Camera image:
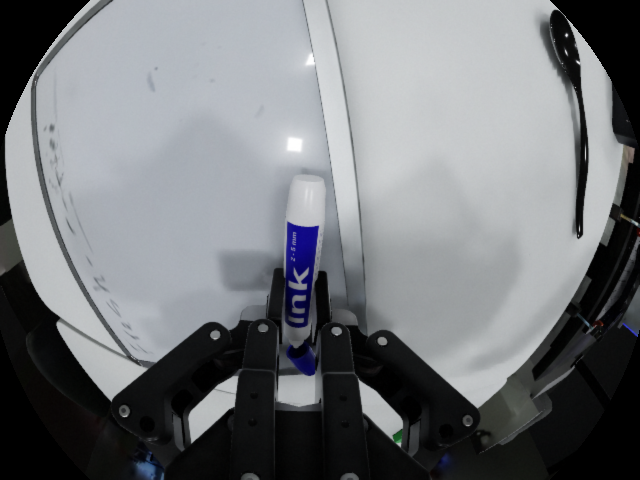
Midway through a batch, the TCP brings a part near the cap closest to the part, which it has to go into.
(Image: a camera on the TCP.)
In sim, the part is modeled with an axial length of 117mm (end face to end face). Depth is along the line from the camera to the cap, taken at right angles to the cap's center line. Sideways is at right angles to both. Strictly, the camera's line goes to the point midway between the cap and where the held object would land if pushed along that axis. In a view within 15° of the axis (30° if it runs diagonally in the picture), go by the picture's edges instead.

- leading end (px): (296, 346)
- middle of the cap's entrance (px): (297, 350)
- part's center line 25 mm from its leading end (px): (297, 324)
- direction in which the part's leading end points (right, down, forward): [-0.11, 0.87, 0.48]
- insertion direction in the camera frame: [0.33, 0.85, 0.40]
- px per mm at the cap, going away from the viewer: 1.0
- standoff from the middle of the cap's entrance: 4.4 mm
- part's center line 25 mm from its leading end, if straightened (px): (280, 323)
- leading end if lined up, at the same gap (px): (295, 346)
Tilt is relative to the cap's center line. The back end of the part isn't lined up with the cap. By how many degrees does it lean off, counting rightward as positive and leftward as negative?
+20°
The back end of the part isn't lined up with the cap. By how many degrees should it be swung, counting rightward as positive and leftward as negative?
-20°
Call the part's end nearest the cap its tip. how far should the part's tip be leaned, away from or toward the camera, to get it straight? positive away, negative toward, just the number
-17°
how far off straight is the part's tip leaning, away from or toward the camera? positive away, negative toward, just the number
+17°
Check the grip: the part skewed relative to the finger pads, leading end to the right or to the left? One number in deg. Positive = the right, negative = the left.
0
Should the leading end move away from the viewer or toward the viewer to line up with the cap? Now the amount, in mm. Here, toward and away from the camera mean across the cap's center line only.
0.2 mm toward
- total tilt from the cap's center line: 26°
